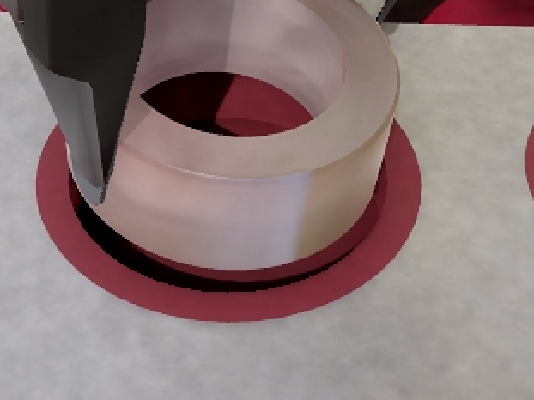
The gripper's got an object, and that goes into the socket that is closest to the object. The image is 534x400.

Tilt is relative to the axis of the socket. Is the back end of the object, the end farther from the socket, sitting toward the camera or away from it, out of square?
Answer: Toward the camera
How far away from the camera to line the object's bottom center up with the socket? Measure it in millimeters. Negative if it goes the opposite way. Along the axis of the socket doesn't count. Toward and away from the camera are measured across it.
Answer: 0
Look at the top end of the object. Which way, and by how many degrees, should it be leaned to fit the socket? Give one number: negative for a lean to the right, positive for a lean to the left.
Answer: +5°
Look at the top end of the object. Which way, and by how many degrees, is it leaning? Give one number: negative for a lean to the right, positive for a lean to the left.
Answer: -5°
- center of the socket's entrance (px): [225, 167]
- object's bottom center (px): [221, 143]
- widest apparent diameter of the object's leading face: 313 px
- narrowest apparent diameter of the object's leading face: 229 px
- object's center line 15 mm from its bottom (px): [231, 63]
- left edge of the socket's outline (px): [68, 167]
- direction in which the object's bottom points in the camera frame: [-0.04, 0.76, 0.65]
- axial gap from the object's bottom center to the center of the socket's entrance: 4 mm
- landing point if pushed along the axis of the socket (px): [221, 166]
